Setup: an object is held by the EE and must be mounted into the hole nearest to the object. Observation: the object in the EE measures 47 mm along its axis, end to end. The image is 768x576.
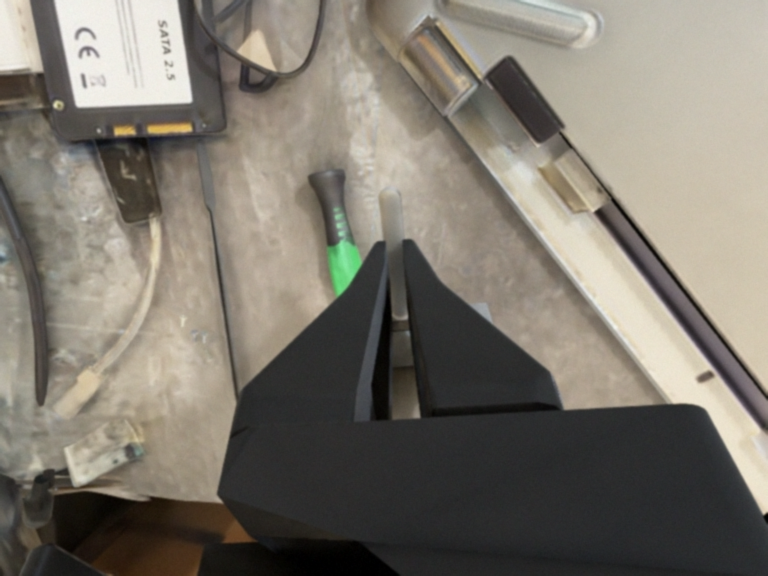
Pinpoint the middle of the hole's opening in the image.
(402, 325)
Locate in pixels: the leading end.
(401, 320)
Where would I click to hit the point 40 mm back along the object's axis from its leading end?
(391, 210)
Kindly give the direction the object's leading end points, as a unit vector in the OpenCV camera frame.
[0.09, 0.81, 0.58]
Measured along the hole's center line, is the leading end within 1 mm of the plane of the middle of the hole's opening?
yes
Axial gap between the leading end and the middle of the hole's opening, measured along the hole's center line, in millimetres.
0.5 mm
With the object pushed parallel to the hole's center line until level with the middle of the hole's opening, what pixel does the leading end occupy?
(401, 321)
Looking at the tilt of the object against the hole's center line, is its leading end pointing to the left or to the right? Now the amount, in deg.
left, 1.0°
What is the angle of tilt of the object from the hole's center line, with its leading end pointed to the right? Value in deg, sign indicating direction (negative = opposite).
-1.0
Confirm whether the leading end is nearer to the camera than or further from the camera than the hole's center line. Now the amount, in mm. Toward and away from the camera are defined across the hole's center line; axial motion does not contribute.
further, 2.2 mm
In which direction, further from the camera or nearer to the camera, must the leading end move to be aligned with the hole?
nearer
